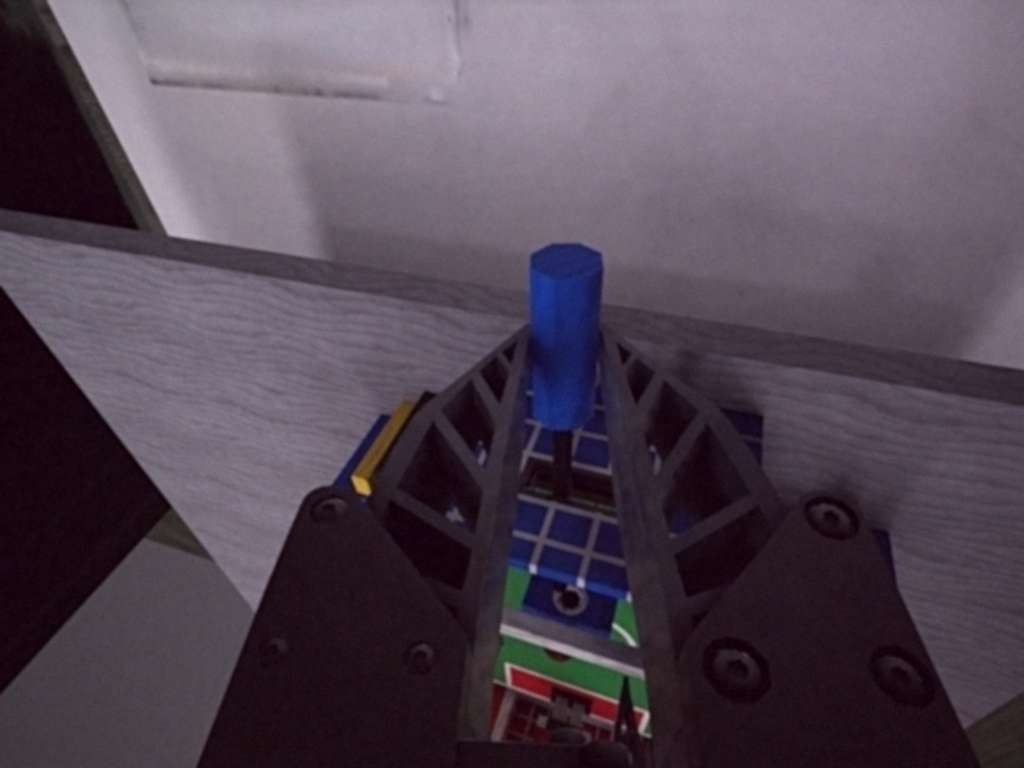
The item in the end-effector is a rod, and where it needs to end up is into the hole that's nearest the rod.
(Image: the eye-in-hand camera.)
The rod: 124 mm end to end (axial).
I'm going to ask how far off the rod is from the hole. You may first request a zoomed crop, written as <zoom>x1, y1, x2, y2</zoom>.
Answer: <zoom>520, 560, 620, 660</zoom>
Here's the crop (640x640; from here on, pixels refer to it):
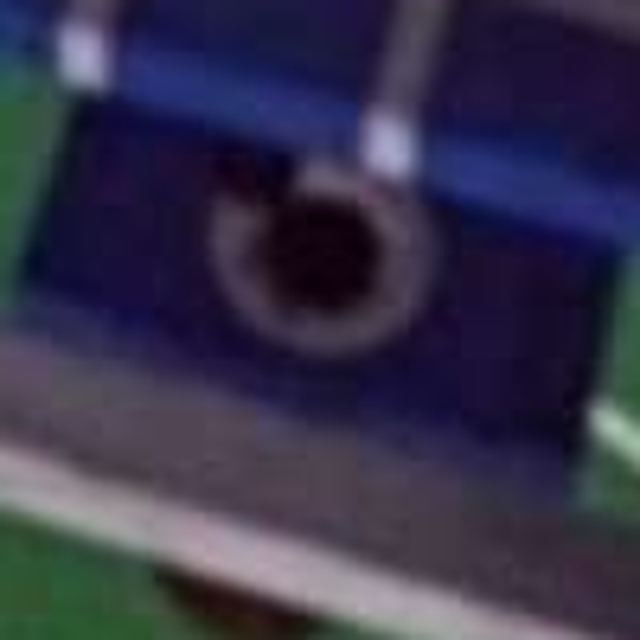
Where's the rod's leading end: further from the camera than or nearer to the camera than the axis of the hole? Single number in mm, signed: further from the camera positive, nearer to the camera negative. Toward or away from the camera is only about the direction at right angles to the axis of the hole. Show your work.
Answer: Leading end at (254, 188), hole at (323, 244)
Gap along the axis ≈ 9.3 mm
Pushed straight in, it lands at (251, 271)
Its miss has a component of 34.8 px nearer to the camera
Scale that way ≈ 17.54 px/mm
Offset = 34.8 / 17.54 = 2.0 mm
Answer: -2.0
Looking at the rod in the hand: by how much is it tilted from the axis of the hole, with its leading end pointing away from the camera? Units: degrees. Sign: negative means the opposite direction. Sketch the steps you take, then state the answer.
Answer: Leading end at (254, 188)
10 mm back along its center line: (256, 87)
If it were straight, that would be at (259, 92)
The difference has a component of 4.2 px further from the camera
At about 18.17 px/mm, that's 4.2 / 18.17 = 0.2 mm
Its rear end leans asin(0.2 / 10) = 1° that way, so its leading end points nearer to the camera
Answer: -1
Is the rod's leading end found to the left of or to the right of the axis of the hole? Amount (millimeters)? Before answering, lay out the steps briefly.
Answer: Leading end at (254, 188), hole at (323, 244)
Gap along the axis ≈ 9.3 mm
Pushed straight in, it lands at (251, 271)
Its miss has a component of 70.3 px to the left
Scale that way ≈ 18.48 px/mm
Offset = 70.3 / 18.48 = 3.8 mm
Answer: left, 3.8 mm
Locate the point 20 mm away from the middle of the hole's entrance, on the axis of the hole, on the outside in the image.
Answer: (336, 56)
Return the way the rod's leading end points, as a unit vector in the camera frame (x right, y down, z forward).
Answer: [0.05, 0.75, 0.66]
